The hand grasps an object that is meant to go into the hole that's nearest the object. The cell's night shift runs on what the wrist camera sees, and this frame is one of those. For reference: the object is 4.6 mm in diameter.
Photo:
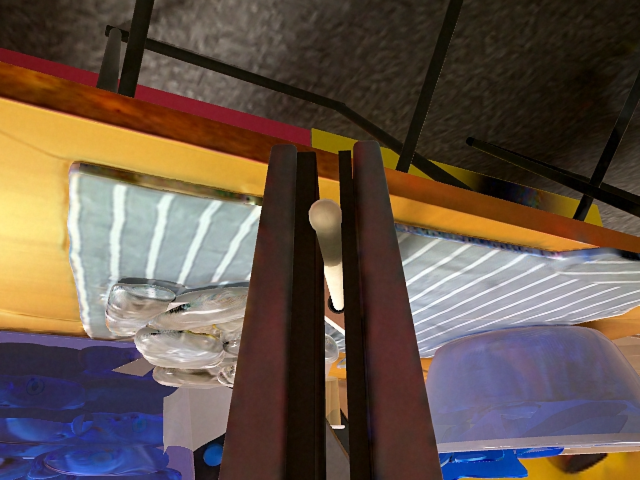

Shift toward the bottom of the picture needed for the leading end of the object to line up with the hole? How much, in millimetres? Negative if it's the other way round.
-1.6
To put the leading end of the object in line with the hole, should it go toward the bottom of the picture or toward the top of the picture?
Up
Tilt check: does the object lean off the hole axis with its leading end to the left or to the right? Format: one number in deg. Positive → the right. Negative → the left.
1.5
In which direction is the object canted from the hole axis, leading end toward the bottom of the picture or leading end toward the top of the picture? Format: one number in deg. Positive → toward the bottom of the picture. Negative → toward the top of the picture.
-0.7
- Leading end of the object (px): (338, 305)
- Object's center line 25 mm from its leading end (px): (338, 300)
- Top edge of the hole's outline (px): (338, 293)
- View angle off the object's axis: 4.2 deg
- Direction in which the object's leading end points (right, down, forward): [0.05, 0.20, 0.98]
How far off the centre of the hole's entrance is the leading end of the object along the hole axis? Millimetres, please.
Unclear when looking along the axis: probably 0 to 13 mm. A side view would settle it.
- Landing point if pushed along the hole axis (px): (338, 306)
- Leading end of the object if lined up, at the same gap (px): (338, 301)
